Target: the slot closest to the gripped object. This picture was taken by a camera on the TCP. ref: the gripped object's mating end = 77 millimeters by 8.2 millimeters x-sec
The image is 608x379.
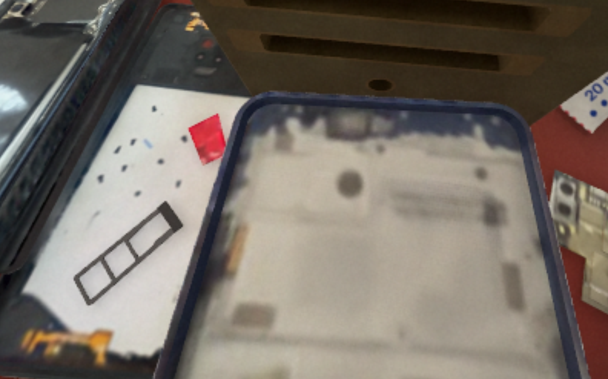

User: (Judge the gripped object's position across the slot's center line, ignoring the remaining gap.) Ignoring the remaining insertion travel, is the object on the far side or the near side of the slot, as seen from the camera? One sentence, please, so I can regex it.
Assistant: It is on the near side.
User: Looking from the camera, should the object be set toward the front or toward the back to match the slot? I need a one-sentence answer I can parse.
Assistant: It should be set toward the back.
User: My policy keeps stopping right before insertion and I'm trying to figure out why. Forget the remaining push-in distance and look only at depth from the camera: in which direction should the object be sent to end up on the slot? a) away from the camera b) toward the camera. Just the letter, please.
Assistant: a
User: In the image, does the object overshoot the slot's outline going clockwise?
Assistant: No.
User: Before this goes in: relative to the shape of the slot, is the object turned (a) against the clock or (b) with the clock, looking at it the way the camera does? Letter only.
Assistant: a
